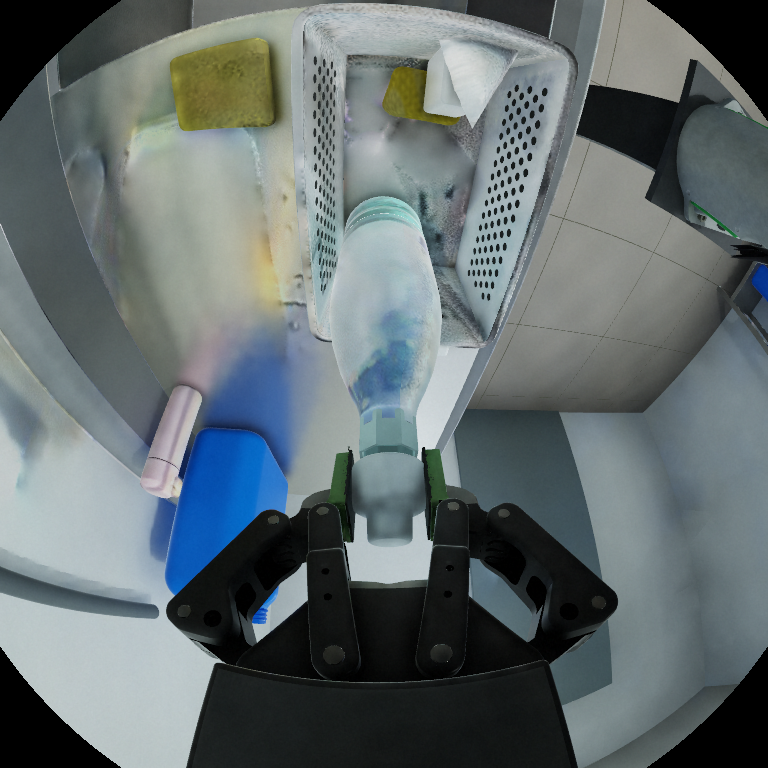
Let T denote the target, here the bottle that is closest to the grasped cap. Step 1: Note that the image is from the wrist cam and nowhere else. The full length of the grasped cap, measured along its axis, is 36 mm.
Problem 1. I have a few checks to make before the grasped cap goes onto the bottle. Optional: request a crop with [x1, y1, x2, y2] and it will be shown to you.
[310, 430, 470, 590]
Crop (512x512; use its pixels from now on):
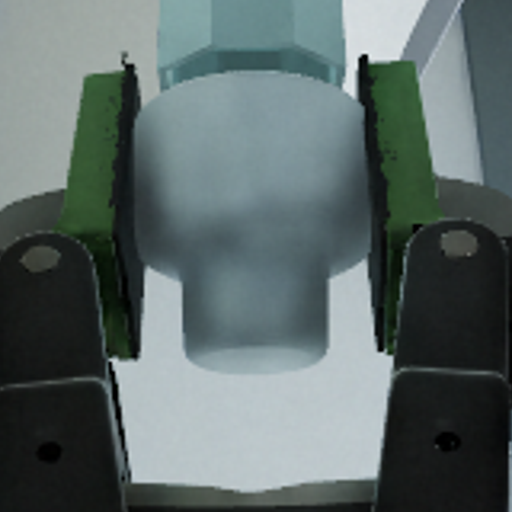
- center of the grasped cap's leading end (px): (251,124)
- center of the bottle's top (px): (251,86)
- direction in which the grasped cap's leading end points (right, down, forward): [-0.01, -0.74, 0.67]
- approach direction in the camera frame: [-0.01, -0.78, 0.63]
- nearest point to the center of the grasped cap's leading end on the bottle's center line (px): (252,119)
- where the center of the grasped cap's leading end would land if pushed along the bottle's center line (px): (250,92)
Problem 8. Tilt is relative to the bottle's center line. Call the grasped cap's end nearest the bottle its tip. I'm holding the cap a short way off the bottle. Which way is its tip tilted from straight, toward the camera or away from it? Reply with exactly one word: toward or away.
away
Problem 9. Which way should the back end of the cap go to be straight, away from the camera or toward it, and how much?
Away from the camera, 4 degrees.
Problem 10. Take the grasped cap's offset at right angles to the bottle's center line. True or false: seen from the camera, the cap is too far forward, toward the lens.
False
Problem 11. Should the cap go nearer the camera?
Yes
